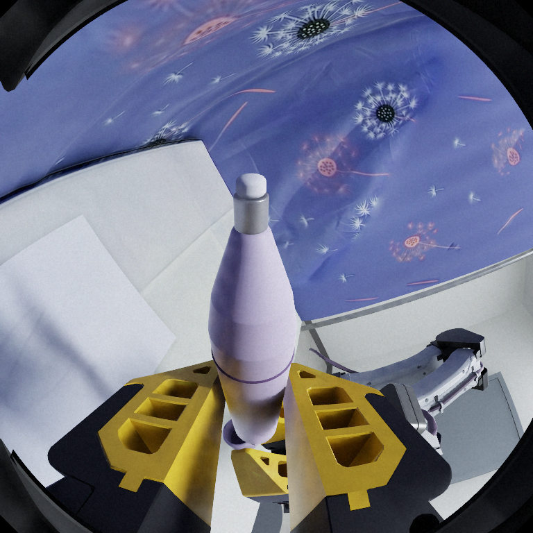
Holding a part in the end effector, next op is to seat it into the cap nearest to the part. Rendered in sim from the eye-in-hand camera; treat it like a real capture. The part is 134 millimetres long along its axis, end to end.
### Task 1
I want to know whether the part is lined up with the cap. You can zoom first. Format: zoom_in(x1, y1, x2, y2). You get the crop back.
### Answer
zoom_in(180, 360, 310, 490)
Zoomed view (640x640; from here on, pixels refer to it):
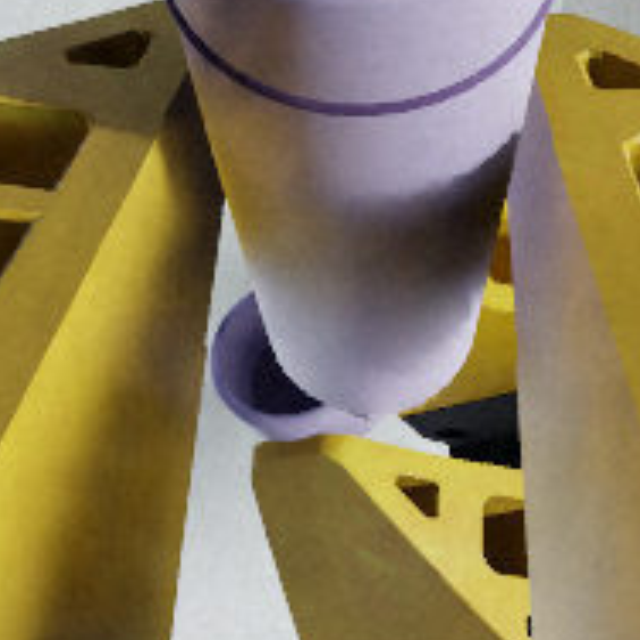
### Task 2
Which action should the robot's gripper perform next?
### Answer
Tilt the part's rear end 16 degrees left and 7 degrees up in the image, pivoting on its leading end. Move the part 12 mm left and 3 mm up in the image. Then guide it straight in.
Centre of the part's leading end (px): (372, 353)
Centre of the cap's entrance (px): (287, 348)
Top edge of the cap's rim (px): (292, 283)
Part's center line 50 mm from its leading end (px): (366, 202)
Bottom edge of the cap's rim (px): (283, 416)
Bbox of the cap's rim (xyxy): [217, 284, 360, 415]
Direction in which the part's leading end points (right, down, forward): [-0.03, 0.79, 0.61]
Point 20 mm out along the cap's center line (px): (227, 283)
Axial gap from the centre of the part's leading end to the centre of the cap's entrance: 5 mm
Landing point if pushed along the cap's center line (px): (384, 368)
